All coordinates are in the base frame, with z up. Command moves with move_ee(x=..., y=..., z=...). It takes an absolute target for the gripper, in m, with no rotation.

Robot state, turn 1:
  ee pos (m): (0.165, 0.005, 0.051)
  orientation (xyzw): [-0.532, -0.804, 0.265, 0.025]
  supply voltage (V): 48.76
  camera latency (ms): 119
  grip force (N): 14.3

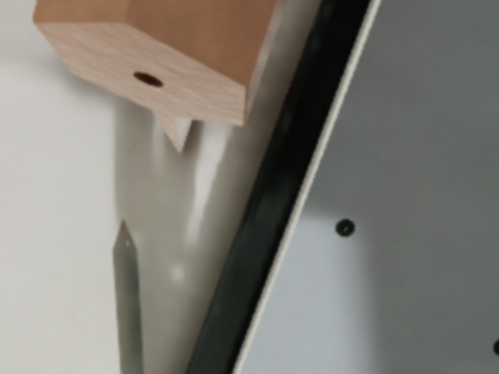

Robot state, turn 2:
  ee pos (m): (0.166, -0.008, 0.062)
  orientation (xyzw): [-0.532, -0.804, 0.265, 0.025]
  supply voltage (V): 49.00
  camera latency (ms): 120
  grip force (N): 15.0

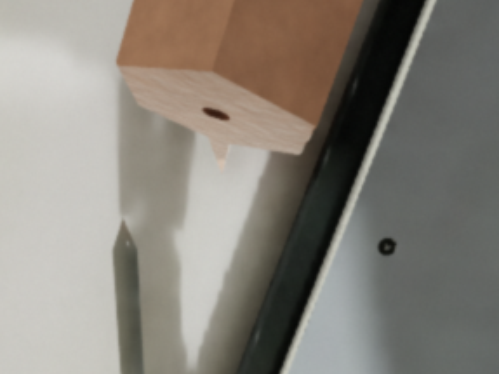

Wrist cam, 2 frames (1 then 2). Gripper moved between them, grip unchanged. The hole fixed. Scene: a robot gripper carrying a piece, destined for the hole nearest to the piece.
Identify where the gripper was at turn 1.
(0.165, 0.005, 0.051)
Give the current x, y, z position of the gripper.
(0.166, -0.008, 0.062)
